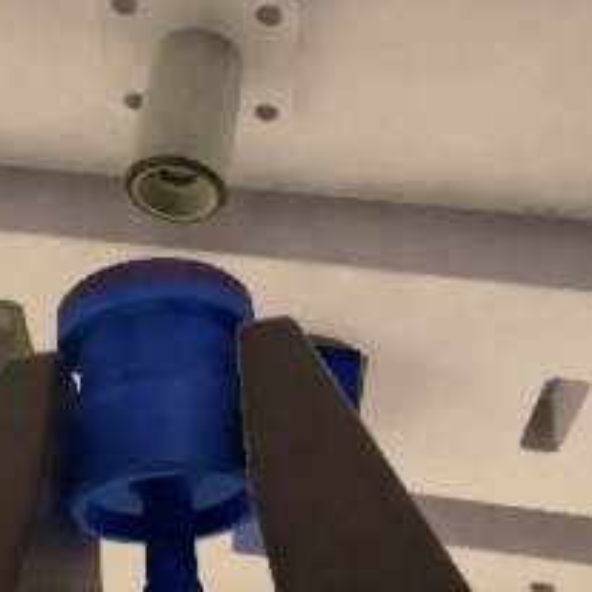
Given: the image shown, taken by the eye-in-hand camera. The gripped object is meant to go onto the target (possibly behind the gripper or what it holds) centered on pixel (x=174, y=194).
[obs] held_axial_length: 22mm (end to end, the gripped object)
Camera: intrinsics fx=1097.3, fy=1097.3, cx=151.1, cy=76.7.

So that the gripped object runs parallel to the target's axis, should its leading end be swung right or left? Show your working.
Leading end at (154, 306)
10 mm back along its center line: (163, 434)
If it were straight, that would be at (131, 431)
The difference has a component of 31.7 px right
At about 14.56 px/mm, that's 31.7 / 14.56 = 2.2 mm
Its rear end leans asin(2.2 / 10) = 13° that way, so its leading end points left
Answer: right

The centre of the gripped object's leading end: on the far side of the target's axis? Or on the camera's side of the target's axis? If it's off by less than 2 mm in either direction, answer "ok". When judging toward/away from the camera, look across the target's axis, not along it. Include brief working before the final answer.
Leading end at (154, 306), target at (174, 194)
Gap along the axis ≈ 10.1 mm
Pushed straight on, it lands at (174, 198)
Its miss has a component of 4.2 px away from the camera
Scale that way ≈ 7.37 px/mm
Offset = 4.2 / 7.37 = 0.6 mm
Answer: ok

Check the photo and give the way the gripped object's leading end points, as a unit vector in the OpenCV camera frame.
[-0.06, -0.75, 0.66]
